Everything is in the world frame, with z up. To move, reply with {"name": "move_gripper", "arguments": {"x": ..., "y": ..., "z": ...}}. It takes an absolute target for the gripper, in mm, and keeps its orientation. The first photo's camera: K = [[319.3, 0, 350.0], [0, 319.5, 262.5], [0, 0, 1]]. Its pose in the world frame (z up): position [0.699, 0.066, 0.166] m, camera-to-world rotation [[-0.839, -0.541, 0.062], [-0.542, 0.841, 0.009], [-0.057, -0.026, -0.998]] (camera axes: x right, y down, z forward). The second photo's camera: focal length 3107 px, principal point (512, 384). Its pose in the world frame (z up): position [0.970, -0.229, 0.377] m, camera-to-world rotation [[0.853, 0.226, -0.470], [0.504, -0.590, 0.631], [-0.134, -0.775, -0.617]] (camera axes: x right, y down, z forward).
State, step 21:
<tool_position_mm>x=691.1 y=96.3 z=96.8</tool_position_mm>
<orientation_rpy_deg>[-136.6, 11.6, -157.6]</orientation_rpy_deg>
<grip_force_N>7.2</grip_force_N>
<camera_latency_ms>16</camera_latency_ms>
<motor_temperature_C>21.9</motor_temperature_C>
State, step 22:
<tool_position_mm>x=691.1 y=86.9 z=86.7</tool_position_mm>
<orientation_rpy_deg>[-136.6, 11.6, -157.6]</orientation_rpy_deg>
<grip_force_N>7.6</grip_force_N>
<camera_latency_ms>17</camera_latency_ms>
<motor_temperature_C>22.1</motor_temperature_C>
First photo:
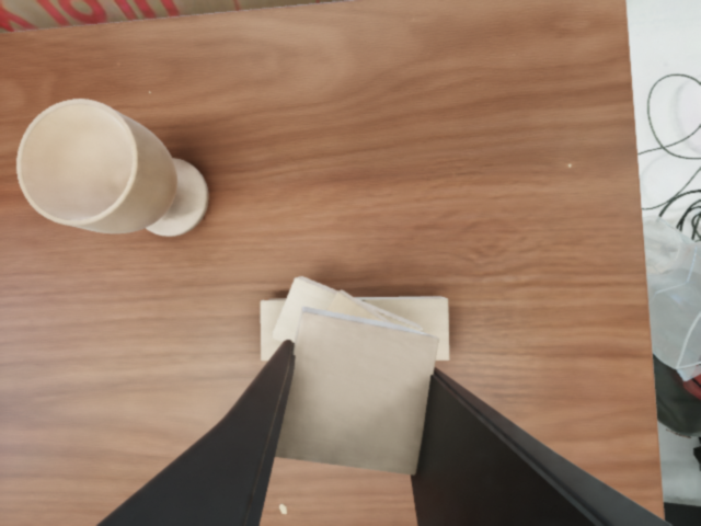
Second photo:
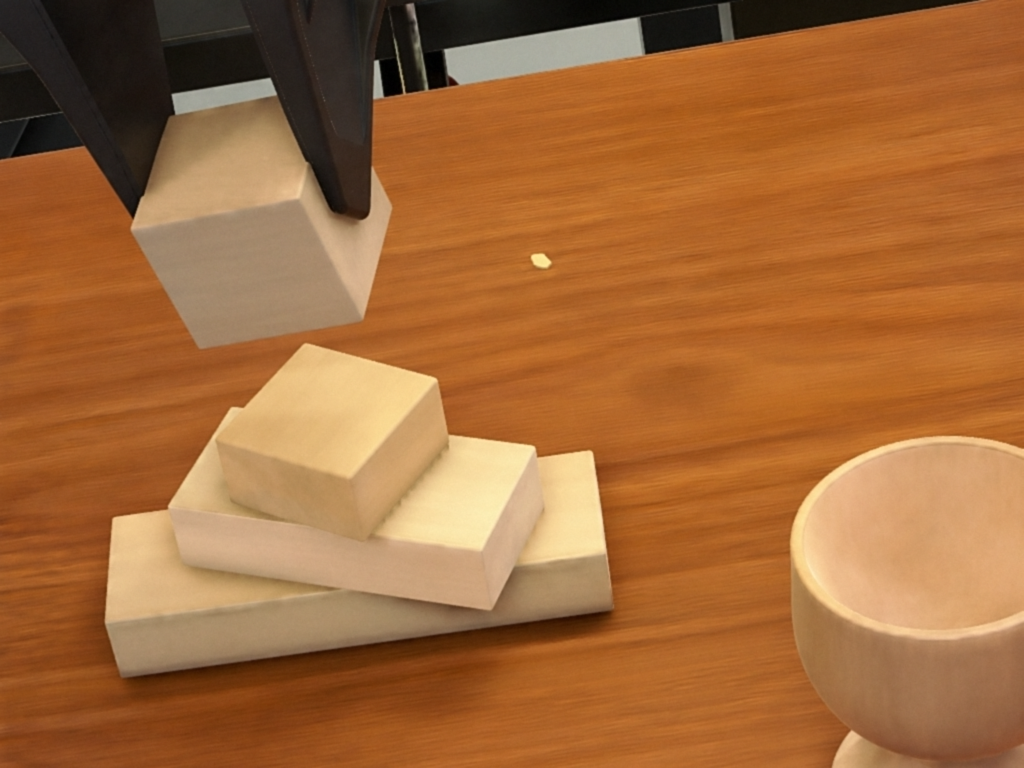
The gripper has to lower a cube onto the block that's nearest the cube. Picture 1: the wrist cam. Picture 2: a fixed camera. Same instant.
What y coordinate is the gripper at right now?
86.9
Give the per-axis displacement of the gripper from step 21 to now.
x=0.0 y=-9.4 z=-10.1
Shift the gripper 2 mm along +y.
{"name": "move_gripper", "arguments": {"x": 691.1, "y": 88.9, "z": 86.7}}
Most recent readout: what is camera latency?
17 ms
